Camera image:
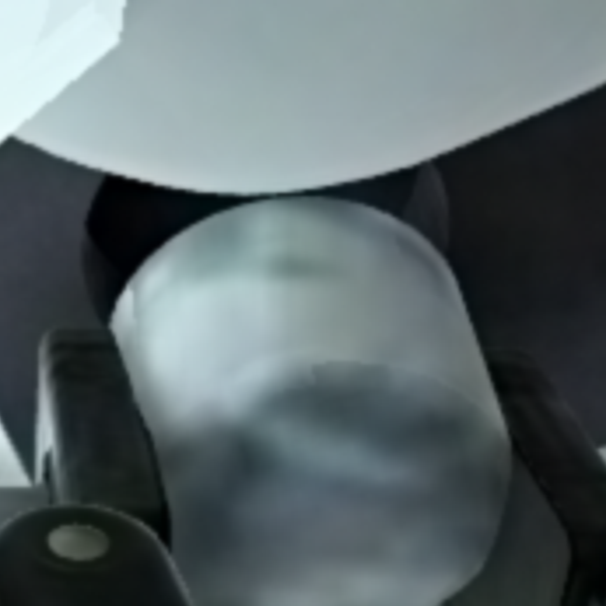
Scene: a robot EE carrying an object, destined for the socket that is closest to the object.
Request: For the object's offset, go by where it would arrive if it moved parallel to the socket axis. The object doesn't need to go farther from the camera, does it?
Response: No, it doesn't.
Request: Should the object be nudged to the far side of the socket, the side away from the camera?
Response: No
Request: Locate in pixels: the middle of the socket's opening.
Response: [263, 247]
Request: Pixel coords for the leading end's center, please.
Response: [283, 345]
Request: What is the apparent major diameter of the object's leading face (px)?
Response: 360 px
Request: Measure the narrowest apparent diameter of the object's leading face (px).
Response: 275 px
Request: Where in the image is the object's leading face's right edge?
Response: [463, 306]
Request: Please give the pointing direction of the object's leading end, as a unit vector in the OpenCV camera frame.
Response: [0.02, -0.64, 0.77]
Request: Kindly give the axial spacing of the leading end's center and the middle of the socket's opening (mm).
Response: 12 mm
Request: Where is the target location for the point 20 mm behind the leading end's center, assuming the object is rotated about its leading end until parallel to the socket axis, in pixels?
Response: [317, 496]
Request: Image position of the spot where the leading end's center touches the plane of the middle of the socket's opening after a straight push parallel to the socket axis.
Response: [265, 264]
